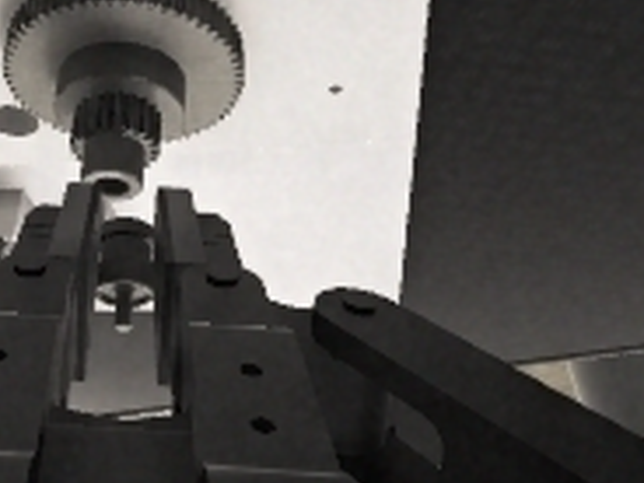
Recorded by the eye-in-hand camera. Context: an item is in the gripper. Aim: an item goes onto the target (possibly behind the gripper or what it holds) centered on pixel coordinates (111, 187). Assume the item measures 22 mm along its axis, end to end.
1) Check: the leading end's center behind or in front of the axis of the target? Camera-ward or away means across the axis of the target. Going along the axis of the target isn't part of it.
In front

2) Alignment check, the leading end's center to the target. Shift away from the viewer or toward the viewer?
Away

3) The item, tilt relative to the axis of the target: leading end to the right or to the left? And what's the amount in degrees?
Left, 1 degree

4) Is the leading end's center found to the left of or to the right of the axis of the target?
Right

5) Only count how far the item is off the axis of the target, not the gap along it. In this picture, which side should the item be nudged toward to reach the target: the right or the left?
It should be nudged toward the left.

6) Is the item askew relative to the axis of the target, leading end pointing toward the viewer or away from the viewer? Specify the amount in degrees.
Away, 5 degrees
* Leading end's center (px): (127, 232)
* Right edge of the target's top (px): (143, 190)
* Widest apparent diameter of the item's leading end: 64 px
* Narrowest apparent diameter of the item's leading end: 33 px
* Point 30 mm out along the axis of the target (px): (99, 309)
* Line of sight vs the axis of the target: 61 degrees
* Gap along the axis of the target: 16.1 mm
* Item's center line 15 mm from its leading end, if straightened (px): (122, 299)
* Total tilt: 5 degrees
